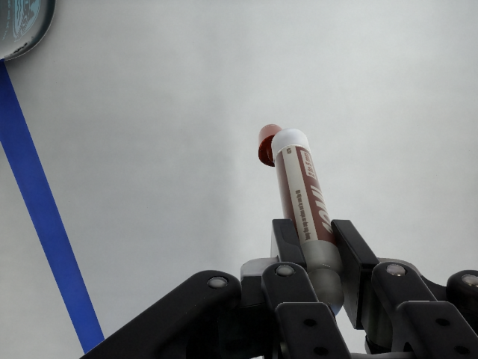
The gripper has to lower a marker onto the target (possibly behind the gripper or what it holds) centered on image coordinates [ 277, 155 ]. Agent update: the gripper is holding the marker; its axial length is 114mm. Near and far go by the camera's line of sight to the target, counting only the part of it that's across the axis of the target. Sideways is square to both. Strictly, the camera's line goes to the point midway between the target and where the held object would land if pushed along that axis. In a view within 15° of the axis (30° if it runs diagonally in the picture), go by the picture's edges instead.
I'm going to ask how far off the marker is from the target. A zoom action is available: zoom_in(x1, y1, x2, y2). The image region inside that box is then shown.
zoom_in(230, 90, 330, 190)
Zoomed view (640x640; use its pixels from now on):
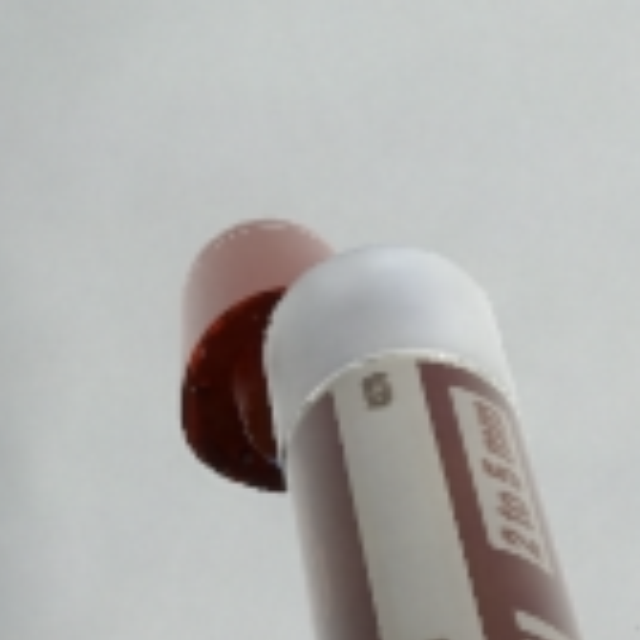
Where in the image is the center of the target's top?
(302, 417)
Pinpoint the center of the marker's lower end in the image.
(379, 346)
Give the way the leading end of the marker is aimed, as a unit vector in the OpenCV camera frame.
[-0.02, -0.55, 0.83]
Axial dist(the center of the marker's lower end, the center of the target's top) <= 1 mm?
No
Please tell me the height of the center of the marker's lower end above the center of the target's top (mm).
8.5
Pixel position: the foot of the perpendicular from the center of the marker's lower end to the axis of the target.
(314, 458)
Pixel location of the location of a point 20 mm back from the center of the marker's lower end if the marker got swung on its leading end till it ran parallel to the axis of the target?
(419, 446)
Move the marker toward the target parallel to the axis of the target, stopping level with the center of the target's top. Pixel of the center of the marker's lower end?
(364, 308)
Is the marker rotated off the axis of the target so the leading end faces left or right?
Right
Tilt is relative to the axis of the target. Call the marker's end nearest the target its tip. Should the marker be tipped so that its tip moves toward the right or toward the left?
Its tip should move toward the left.
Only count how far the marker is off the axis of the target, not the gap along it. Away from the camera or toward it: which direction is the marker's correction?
Away from the camera.
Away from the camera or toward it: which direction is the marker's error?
Toward the camera.
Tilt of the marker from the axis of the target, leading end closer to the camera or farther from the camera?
Closer
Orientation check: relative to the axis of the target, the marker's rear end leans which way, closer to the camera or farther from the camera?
Farther
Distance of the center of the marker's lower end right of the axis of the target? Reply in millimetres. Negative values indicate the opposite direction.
7.5
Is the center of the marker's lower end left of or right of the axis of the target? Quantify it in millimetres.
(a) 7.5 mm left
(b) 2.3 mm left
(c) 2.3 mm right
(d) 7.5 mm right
d
